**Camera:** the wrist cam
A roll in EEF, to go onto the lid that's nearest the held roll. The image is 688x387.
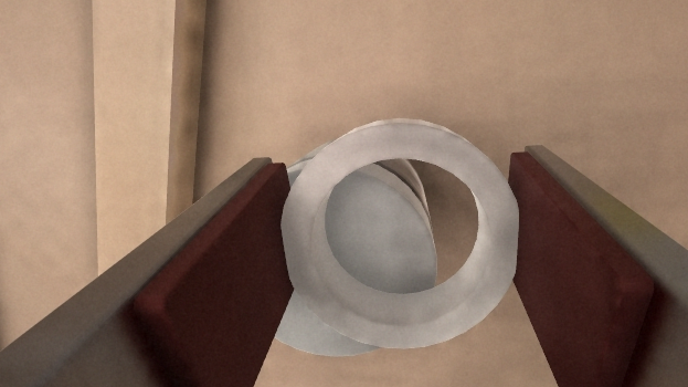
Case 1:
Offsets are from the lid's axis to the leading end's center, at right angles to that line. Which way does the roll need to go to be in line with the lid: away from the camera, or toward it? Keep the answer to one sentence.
It needs to go away from the camera.

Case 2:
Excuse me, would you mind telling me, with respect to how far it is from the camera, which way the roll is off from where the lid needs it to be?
Too near the camera

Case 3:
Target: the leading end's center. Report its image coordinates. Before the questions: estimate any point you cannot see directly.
[401, 225]

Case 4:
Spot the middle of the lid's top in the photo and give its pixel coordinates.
[332, 272]

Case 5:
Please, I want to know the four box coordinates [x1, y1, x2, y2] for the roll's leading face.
[298, 119, 504, 313]

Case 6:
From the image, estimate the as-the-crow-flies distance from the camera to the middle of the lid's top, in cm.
8.8 cm

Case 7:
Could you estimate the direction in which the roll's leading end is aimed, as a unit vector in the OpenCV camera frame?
[0.00, -0.34, 0.94]

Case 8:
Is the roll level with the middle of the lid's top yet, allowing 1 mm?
yes

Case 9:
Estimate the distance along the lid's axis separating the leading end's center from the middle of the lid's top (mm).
0.8 mm

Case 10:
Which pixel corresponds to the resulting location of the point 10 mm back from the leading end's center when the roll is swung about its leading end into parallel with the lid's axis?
[401, 242]

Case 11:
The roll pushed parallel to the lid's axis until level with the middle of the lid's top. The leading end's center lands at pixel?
[401, 224]
